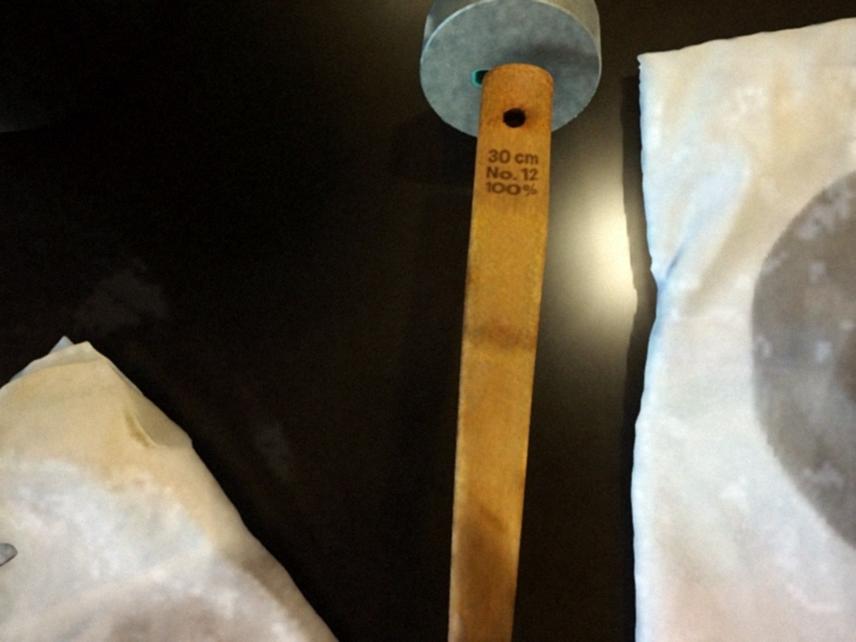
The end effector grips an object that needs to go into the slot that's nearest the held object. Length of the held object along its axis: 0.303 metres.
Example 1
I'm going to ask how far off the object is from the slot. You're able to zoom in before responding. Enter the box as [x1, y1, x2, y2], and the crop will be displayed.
[320, 0, 700, 380]
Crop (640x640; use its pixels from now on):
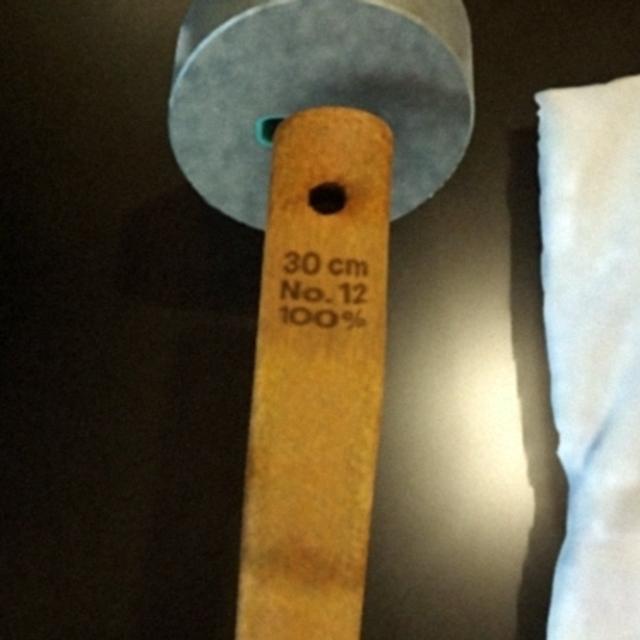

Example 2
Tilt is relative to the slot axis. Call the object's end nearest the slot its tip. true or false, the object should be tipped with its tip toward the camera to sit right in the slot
false

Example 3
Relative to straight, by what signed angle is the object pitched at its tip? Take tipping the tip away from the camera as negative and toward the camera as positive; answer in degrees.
+7°

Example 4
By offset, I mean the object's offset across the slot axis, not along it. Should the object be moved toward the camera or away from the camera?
away from the camera

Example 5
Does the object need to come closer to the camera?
No.

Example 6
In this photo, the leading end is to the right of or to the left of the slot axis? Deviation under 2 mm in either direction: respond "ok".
right

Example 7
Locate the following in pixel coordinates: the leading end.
[333, 119]

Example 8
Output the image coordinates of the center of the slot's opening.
[317, 134]

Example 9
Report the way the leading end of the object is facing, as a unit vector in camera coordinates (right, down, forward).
[0.10, -0.95, 0.30]

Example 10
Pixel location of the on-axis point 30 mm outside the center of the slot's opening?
[311, 248]

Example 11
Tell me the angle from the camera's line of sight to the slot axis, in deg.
42

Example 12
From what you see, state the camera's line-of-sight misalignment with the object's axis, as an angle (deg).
49

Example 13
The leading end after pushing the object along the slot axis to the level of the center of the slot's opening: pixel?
[335, 86]

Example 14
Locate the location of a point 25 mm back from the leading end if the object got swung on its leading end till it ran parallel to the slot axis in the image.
[329, 220]
